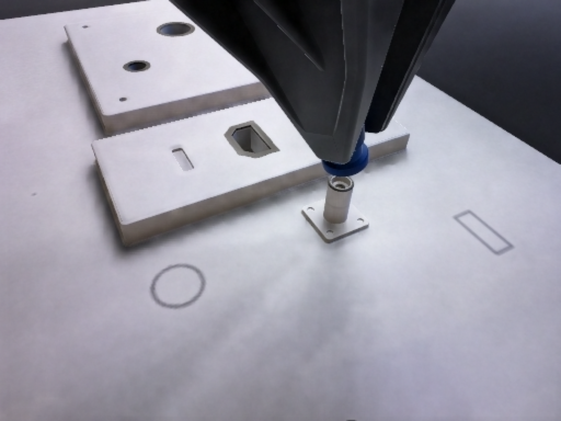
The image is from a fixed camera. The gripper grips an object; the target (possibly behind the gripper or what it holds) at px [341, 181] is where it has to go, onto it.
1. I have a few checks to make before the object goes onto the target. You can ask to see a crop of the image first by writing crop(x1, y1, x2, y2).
crop(300, 120, 410, 230)
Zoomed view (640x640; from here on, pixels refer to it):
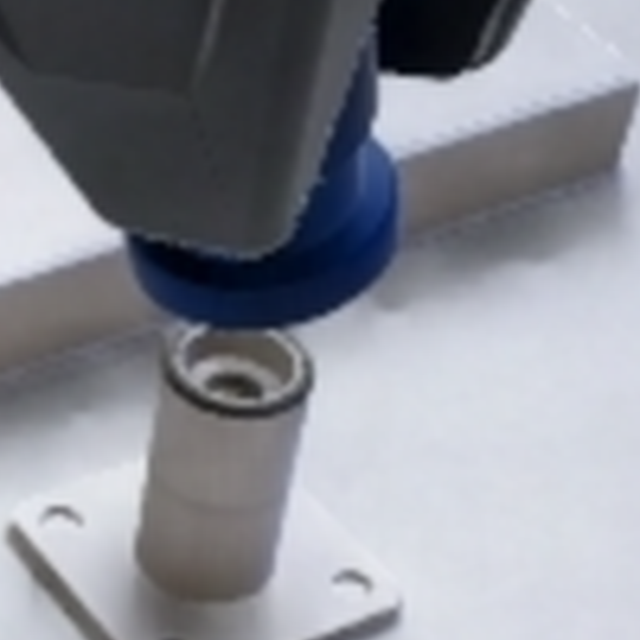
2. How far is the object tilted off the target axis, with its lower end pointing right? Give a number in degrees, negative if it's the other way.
13.0
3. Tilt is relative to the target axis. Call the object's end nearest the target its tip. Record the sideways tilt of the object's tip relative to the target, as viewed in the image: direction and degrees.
Right, 13.0°
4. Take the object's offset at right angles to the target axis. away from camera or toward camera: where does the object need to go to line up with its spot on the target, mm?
away from camera, 2.2 mm
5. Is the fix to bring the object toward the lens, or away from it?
Away from the lens, 2.2 mm.
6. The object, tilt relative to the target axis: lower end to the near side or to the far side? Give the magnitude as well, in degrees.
far side, 9.8°
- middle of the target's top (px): (238, 360)
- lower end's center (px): (264, 238)
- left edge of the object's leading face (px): (130, 238)
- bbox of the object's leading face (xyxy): [128, 144, 402, 338]
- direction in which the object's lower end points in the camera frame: [0.22, 0.61, 0.76]
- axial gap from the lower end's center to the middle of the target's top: 10.1 mm
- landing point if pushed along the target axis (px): (237, 386)
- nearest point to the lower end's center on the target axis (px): (264, 213)
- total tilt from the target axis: 16.2°
